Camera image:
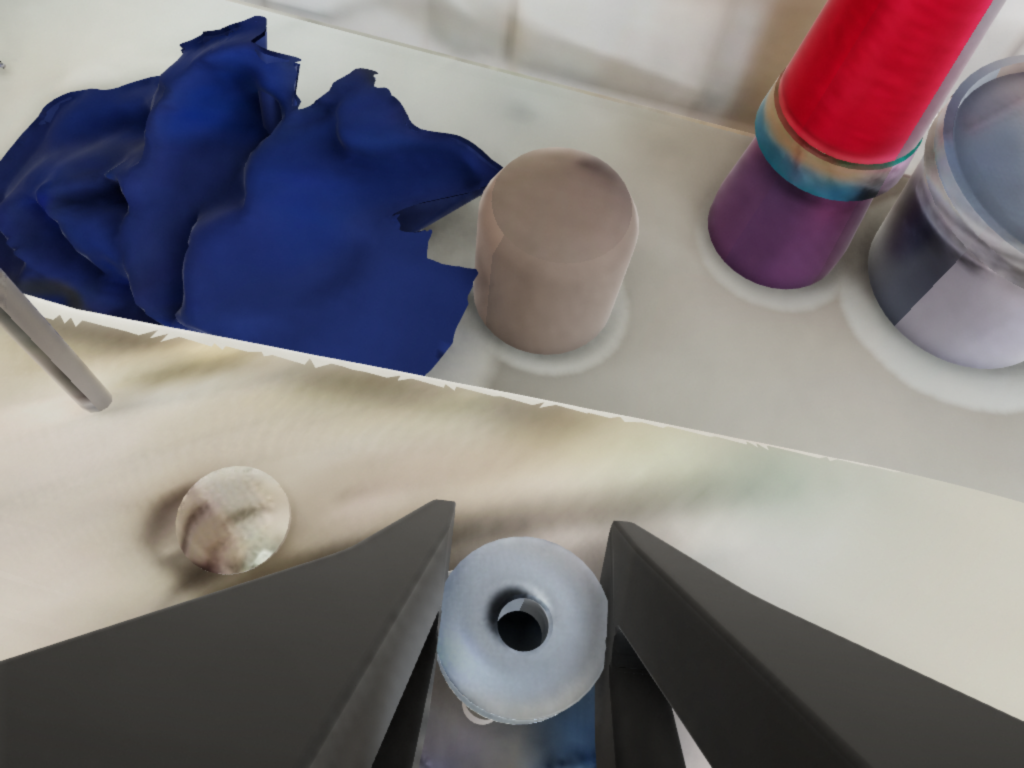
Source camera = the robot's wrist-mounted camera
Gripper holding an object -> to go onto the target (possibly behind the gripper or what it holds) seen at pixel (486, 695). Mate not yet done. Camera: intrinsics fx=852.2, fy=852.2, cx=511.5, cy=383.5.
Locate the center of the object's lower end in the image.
(517, 635)
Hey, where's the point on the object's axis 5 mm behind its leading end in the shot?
(521, 629)
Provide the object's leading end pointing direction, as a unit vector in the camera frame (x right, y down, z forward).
[-0.07, 0.42, 0.90]
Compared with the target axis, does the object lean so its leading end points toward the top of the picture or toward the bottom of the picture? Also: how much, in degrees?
0°
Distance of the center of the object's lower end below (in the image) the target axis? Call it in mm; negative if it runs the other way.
-7.0
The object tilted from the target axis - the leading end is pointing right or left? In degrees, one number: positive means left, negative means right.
0
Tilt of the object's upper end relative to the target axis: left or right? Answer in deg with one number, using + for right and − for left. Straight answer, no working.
0
